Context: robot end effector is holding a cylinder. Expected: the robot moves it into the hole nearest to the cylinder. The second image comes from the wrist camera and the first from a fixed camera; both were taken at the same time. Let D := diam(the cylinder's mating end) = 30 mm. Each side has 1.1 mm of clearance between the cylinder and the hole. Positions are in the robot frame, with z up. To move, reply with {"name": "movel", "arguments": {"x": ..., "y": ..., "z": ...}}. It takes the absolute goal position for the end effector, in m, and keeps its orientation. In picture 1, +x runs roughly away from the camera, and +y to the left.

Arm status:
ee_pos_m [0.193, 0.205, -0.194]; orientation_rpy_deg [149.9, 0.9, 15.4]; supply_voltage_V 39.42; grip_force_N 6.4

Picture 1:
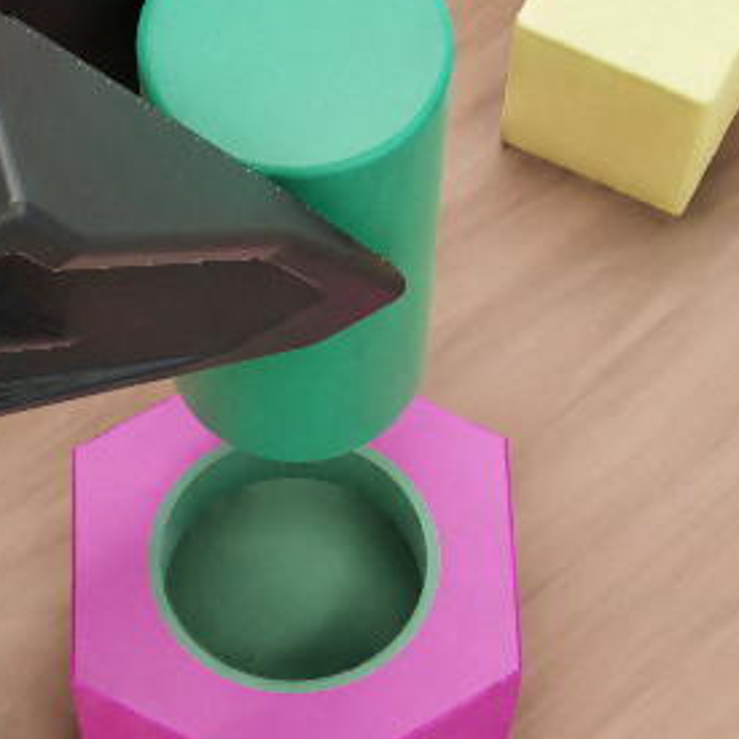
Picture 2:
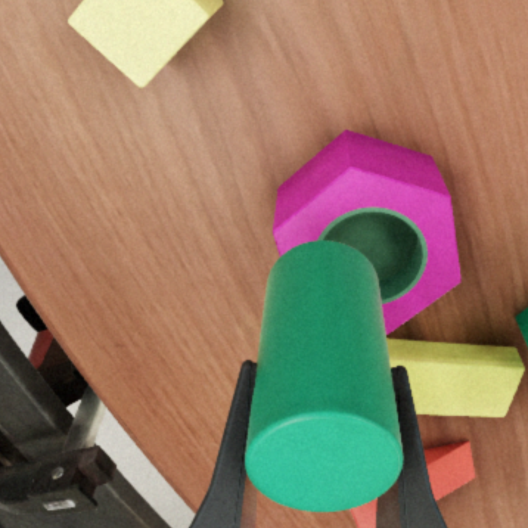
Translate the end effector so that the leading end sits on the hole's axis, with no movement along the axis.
{"name": "movel", "arguments": {"x": 0.177, "y": 0.206, "z": -0.194}}
